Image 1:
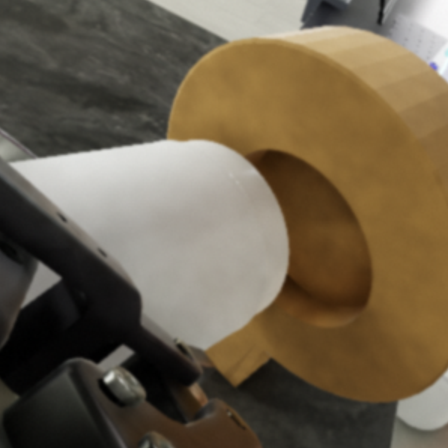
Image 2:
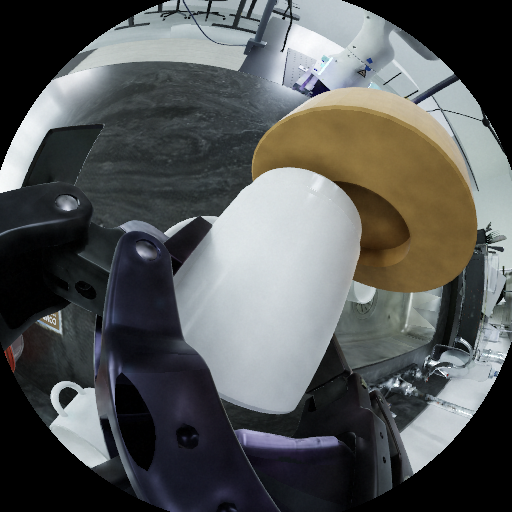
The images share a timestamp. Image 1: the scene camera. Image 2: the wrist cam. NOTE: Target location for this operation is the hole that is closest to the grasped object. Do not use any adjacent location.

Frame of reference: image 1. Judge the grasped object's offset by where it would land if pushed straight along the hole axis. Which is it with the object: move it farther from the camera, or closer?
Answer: Move it closer to the camera, 22 mm.

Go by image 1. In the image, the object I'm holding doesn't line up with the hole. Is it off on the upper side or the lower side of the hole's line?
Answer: upper

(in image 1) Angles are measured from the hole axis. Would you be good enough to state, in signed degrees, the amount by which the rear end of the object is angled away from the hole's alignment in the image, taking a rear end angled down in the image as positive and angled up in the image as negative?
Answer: -4.6°

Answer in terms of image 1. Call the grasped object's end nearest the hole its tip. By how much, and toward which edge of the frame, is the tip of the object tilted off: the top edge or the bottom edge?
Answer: 4.6° toward the bottom edge

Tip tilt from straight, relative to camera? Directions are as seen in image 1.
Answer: 10.9° away from the camera.

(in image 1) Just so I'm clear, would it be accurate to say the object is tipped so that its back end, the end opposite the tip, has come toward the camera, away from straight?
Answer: Yes
